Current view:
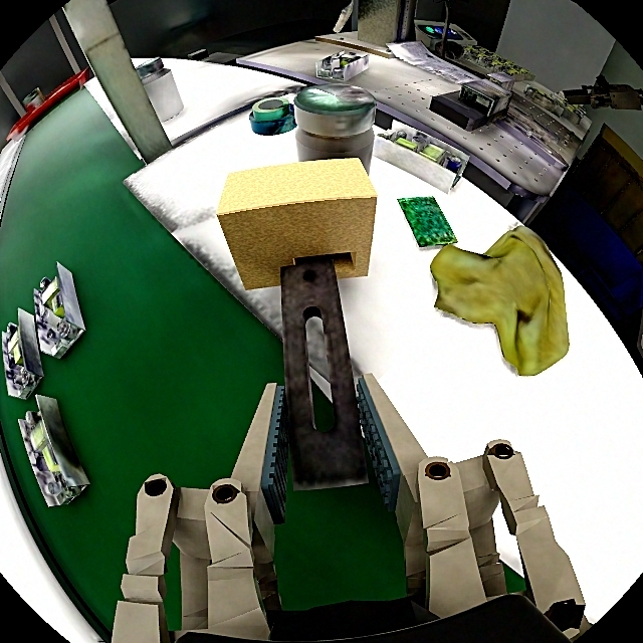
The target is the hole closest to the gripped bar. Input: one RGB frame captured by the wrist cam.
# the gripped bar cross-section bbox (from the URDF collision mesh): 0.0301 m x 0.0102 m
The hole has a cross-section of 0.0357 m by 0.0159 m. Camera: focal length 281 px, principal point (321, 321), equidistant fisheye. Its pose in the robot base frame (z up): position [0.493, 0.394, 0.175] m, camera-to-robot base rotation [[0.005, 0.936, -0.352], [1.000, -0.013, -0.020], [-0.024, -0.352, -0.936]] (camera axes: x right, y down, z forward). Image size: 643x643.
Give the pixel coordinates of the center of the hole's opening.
(325, 264)
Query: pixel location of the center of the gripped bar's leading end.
(307, 268)
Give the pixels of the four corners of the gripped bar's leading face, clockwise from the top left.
(280, 267), (333, 258), (334, 270), (284, 278)
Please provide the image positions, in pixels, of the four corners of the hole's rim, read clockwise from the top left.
(292, 258), (356, 251), (354, 270), (295, 276)
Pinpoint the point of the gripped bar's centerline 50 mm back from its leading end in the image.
(316, 347)
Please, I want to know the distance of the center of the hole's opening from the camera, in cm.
16.4 cm
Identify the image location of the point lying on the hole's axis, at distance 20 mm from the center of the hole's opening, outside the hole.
(329, 291)
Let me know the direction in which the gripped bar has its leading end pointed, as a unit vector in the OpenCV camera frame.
[-0.10, -0.86, 0.50]
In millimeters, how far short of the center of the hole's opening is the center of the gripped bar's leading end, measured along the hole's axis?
2 mm
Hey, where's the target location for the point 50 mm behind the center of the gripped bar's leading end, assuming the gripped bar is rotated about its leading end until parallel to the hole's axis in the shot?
(316, 346)
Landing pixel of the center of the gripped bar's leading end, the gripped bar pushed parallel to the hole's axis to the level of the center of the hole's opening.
(307, 266)
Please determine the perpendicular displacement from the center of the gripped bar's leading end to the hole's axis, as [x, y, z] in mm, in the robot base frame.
[-1.2, 10.1, 0.1]
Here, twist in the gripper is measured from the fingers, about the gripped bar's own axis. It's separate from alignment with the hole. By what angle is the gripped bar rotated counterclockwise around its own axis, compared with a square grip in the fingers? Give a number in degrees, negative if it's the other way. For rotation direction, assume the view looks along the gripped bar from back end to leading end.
5
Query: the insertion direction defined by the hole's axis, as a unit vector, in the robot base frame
[-0.97, -0.11, -0.20]
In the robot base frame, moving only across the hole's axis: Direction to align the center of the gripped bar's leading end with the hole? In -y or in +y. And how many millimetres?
+y, 10 mm
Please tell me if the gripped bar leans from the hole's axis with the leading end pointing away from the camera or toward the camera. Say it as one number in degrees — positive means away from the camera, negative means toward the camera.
-2
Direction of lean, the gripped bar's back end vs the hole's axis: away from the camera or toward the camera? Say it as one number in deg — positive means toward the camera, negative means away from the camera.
-2
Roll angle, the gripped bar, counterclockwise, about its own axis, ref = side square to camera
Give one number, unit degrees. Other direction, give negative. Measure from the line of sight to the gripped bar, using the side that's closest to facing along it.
4
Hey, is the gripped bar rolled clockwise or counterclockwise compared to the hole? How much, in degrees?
Counterclockwise, 4 degrees
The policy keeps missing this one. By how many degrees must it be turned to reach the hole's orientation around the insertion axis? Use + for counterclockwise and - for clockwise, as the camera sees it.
-4°
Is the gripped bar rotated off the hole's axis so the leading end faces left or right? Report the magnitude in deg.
Right, 1 degree
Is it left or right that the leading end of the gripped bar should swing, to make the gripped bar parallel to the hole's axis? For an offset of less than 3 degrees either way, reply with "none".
none
